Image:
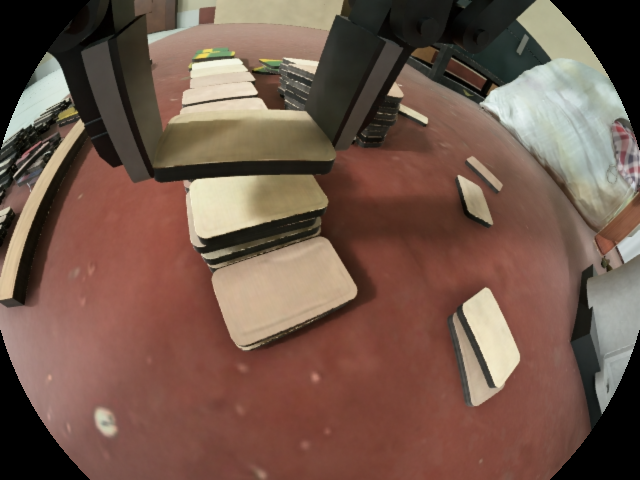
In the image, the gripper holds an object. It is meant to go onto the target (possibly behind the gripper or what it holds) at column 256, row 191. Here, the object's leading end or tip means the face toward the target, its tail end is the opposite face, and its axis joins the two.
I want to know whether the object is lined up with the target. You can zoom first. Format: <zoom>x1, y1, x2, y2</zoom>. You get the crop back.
<zoom>80, 40, 380, 340</zoom>
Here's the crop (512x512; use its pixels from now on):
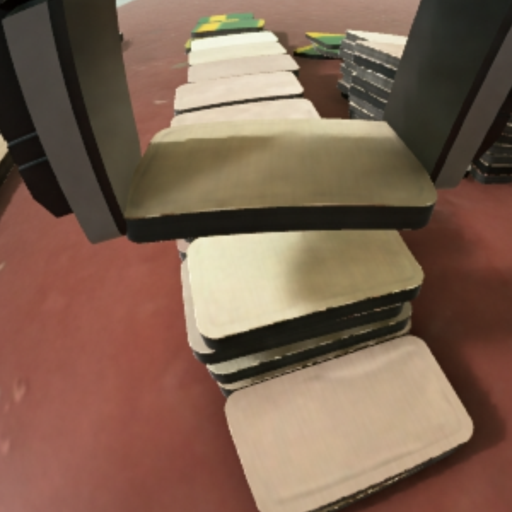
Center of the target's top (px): [301, 258]
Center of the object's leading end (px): [277, 178]
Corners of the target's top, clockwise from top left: [184, 240], [378, 201], [432, 283], [199, 344]
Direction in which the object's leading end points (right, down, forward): [-0.22, 0.56, 0.80]
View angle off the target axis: 45 degrees
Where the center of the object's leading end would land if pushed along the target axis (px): [280, 267]

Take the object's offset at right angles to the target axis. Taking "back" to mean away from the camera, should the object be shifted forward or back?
back

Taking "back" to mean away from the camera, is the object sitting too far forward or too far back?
too far forward

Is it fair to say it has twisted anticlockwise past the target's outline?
No

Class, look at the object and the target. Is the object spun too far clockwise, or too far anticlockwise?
clockwise

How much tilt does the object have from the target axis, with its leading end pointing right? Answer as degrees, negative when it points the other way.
-1

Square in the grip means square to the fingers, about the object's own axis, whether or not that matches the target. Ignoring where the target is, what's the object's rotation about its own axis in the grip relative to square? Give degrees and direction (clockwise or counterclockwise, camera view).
10° clockwise

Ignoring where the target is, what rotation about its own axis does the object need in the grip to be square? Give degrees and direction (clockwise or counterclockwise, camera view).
10° counterclockwise

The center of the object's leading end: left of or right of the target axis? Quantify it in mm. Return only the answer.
Left, 4.4 mm

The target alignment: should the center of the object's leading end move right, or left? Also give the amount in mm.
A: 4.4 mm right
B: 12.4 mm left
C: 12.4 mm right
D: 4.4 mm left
A
